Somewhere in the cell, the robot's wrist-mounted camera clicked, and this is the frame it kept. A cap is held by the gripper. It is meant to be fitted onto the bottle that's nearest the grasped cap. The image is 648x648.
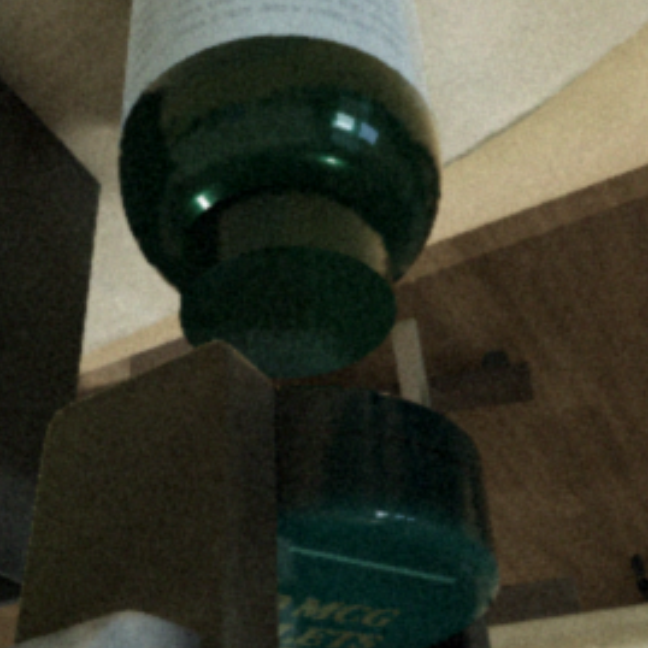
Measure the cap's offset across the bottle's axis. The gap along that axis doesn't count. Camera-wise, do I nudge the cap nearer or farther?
farther
